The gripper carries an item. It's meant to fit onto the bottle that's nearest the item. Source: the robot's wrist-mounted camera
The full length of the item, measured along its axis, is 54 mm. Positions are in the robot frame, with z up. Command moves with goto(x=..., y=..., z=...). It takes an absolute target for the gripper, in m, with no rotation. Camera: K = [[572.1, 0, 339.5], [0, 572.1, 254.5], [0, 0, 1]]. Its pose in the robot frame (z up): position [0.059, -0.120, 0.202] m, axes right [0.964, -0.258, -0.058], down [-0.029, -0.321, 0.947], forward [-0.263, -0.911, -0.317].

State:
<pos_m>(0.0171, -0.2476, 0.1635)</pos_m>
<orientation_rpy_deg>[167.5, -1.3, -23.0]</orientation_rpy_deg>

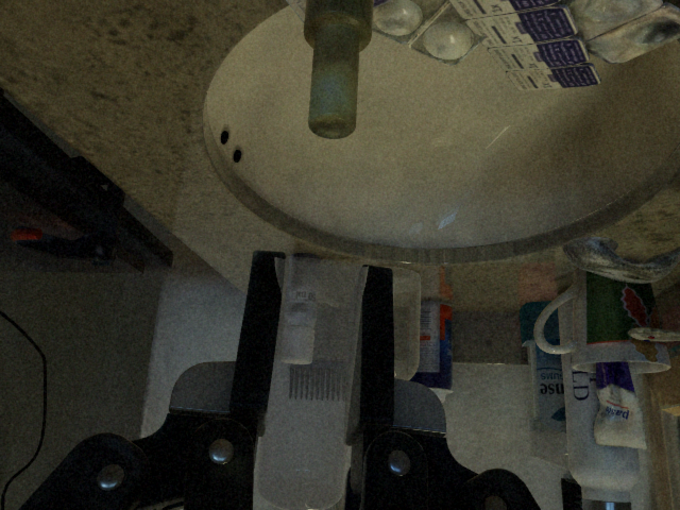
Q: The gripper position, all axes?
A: (0.0171, -0.2476, 0.1635)
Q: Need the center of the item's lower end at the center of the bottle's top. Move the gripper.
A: goto(x=0.0165, y=-0.2502, z=0.1278)
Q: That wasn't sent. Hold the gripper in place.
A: goto(x=0.0171, y=-0.2476, z=0.1635)
